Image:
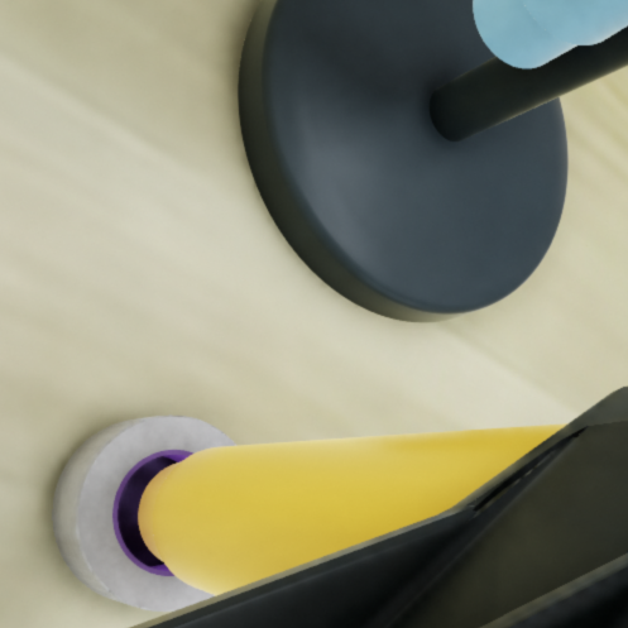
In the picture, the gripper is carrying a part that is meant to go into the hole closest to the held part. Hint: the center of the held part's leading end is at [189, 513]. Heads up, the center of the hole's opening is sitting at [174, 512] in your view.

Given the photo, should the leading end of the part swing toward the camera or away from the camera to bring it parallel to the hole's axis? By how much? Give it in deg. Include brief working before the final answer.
Leading end at [189, 513]
50 mm back along its center line: [289, 528]
If it were straight, that would be at [301, 523]
The difference has a component of 11.3 px toward the camera
At about 4.72 px/mm, that's 11.3 / 4.72 = 2.4 mm
Its back end leans asin(2.4 / 50) = 3° that way, so its leading end points away from the camera
Answer: Toward, 3 degrees

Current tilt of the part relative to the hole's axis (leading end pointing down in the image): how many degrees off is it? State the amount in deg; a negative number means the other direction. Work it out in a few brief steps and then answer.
Leading end at [189, 513]
50 mm back along its center line: [289, 528]
If it were straight, that would be at [301, 523]
The difference has a component of 5.9 px down in the image
At about 5.51 px/mm, that's 5.9 / 5.51 = 1.1 mm
Its back end leans asin(1.1 / 50) = 1° that way, so its leading end points up in the image
Answer: -1

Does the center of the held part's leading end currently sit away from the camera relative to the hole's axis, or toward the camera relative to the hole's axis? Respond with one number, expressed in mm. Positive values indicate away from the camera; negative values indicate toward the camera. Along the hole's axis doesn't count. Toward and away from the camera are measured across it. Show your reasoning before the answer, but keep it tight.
Leading end at [189, 513], hole at [174, 512]
Gap along the axis ≈ 3.5 mm
Pushed straight in, it lands at [183, 513]
Its miss has a component of 8.8 px away from the camera
Scale that way ≈ 4.06 px/mm
Offset = 8.8 / 4.06 = 2.2 mm
Answer: +2.2

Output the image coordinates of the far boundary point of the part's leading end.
[238, 518]

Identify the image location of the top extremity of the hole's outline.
[180, 454]

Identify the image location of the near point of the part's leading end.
[137, 509]

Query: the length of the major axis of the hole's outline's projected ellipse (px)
117 px

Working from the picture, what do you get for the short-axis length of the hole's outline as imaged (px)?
108 px

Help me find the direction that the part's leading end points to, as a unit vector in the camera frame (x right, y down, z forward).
[-0.54, 0.05, 0.84]

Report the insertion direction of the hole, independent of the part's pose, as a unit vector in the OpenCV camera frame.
[-0.58, 0.06, 0.81]

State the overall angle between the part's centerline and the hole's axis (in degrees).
3 degrees
